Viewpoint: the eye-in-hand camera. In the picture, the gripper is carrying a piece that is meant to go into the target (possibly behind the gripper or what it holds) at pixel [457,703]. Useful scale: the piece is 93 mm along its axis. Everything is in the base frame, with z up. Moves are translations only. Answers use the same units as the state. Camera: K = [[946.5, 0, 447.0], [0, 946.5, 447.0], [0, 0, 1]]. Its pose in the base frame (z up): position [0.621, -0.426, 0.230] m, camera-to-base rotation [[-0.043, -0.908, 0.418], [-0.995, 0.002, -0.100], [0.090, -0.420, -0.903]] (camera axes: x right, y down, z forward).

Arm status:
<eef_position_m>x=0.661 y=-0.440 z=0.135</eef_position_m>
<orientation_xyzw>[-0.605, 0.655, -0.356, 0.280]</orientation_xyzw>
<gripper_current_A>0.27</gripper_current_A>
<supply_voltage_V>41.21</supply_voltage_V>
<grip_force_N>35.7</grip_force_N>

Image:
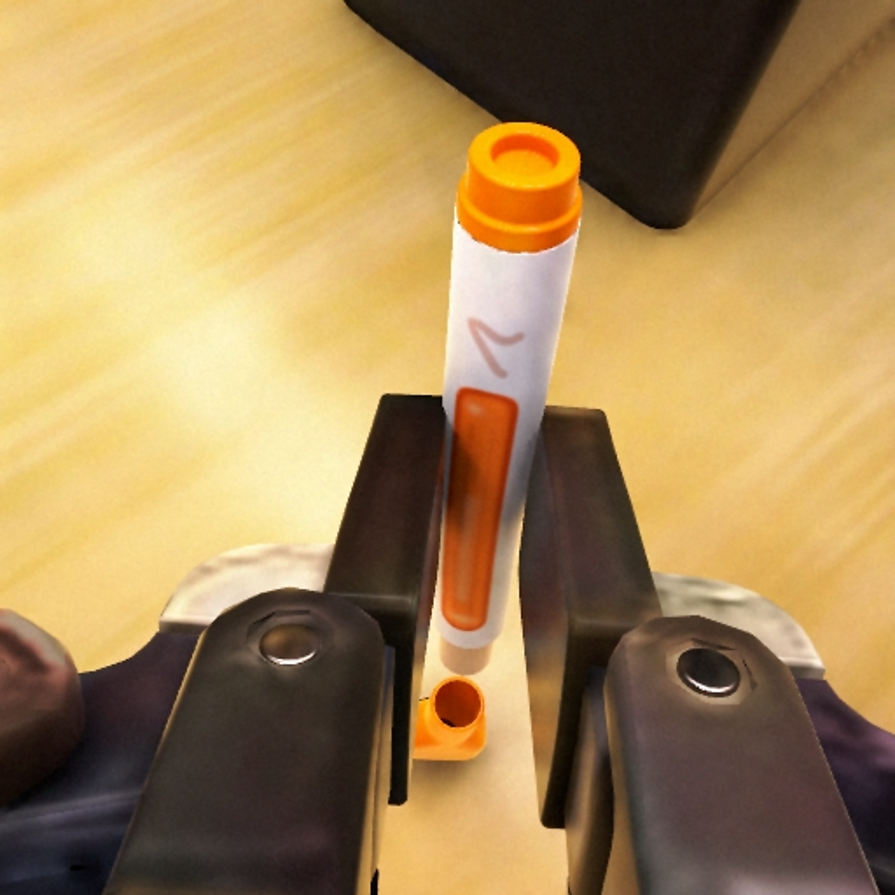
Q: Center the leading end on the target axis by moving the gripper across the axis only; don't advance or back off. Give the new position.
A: x=0.662 y=-0.443 z=0.135
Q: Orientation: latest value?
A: [-0.605, 0.655, -0.356, 0.280]
